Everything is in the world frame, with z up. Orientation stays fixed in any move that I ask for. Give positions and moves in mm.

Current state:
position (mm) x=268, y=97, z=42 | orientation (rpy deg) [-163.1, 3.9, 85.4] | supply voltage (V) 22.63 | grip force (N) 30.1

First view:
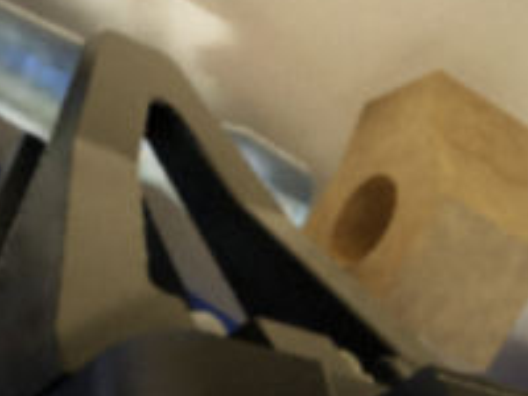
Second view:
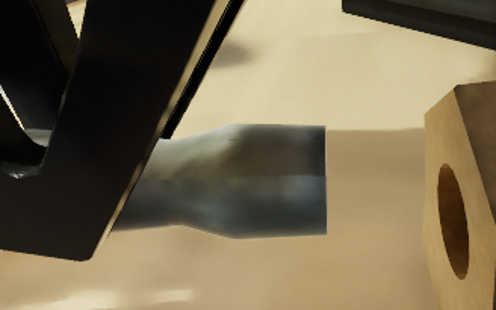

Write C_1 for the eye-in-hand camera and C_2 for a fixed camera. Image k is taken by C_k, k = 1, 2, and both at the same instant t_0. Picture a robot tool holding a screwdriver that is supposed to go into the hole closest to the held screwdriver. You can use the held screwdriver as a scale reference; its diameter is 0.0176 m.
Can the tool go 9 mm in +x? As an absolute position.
x=277, y=97, z=42
